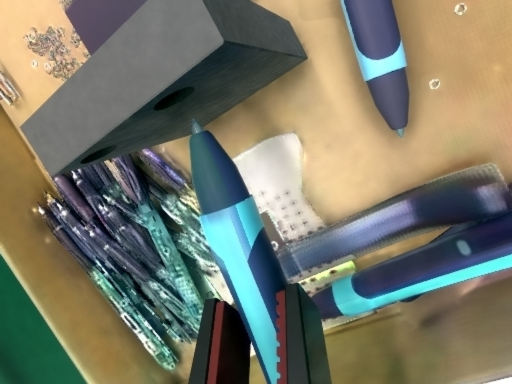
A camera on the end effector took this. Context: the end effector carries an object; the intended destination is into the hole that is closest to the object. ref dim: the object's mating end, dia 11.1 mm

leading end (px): [193, 119]
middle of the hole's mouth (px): [174, 98]
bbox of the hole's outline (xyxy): [153, 86, 194, 110]
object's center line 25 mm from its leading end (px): [218, 188]
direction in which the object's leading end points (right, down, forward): [-0.33, -0.94, -0.11]
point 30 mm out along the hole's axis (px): [221, 181]
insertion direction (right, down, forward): [-0.48, -0.87, -0.11]
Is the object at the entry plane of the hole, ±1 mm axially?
no
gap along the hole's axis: 7.3 mm
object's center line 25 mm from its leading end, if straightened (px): [229, 183]
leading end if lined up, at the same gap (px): [185, 119]
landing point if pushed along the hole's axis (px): [182, 100]
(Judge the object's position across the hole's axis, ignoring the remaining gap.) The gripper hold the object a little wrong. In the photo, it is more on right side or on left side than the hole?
Right side
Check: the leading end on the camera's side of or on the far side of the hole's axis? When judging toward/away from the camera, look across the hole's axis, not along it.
far side
